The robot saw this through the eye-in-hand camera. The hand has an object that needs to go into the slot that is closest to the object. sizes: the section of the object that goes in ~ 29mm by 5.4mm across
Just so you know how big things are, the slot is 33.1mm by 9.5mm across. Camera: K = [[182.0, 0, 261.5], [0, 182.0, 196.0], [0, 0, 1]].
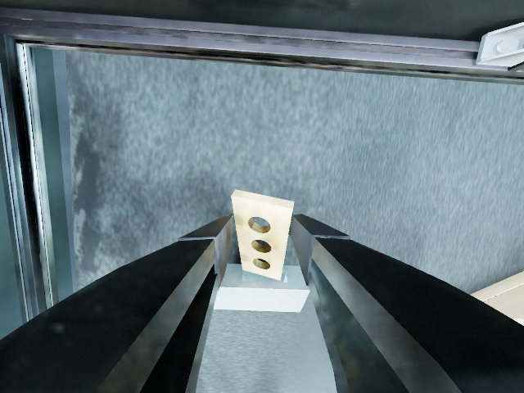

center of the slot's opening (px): [264, 275]
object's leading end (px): [261, 271]
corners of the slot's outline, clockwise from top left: [243, 268], [286, 269], [287, 282], [241, 280]
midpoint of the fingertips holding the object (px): [261, 218]
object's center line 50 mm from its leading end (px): [262, 227]
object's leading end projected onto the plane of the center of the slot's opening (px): [261, 275]
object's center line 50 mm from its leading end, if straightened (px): [262, 229]
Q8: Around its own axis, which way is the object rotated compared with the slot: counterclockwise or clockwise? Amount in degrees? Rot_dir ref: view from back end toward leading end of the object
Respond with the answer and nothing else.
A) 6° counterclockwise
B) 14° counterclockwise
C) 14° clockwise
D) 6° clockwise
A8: C
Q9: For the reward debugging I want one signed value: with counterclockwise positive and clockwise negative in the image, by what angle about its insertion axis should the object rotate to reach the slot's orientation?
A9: 14°
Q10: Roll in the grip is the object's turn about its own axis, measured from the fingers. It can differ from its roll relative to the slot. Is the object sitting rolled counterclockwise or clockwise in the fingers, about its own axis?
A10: clockwise
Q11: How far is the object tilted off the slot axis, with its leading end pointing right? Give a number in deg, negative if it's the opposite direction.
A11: 0
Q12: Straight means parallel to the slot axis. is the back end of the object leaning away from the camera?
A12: yes
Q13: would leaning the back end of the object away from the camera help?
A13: no
